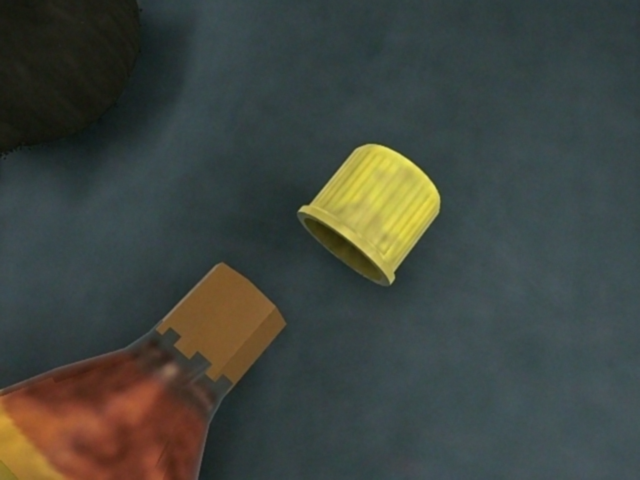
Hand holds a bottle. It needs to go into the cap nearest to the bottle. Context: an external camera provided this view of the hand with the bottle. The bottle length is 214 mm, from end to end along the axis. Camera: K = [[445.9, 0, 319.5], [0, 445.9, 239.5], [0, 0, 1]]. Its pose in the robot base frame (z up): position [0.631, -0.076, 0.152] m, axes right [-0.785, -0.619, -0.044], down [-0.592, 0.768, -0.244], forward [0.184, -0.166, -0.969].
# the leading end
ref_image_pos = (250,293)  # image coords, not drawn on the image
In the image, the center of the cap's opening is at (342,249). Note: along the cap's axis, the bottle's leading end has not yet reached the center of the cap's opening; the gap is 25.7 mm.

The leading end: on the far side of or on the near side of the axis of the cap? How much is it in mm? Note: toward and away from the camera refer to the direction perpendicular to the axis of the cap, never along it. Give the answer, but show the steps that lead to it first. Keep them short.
Leading end at (250,293), cap at (342,249)
Gap along the axis ≈ 25.7 mm
Pushed straight in, it lands at (307,224)
Its miss has a component of 2.5 px to the far side
Scale that way ≈ 0.62 px/mm
Offset = 2.5 / 0.62 = 4.0 mm
Final answer: 4.0 mm to the far side
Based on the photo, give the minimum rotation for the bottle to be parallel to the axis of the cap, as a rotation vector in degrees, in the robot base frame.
[-12, 0, 0]
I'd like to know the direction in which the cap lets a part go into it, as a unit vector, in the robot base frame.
[0.00, -1.00, 0.00]
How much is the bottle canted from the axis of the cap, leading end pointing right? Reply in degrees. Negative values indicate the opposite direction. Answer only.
3
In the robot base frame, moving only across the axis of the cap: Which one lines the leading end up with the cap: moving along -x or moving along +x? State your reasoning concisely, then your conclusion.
Move right ≈ 12.4 mm, along [-0.98, 0.00, -0.18]
Move to the far side ≈ -4.0 mm, along [0.18, 0.00, -0.98]
x: 12.4 × -0.98 + -4.0 × 0.18 = -12.9 mm
Final answer: -x
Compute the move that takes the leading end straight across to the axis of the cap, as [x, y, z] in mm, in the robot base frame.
[-12.9, 0.0, 1.7]
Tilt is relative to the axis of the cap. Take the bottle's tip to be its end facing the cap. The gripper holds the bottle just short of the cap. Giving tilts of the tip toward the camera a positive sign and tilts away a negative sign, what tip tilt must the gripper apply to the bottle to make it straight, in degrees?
+12°
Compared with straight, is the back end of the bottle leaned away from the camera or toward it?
Toward the camera
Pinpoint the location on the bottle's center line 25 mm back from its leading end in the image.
(185,364)
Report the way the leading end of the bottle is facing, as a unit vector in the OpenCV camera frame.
[0.62, -0.70, 0.36]
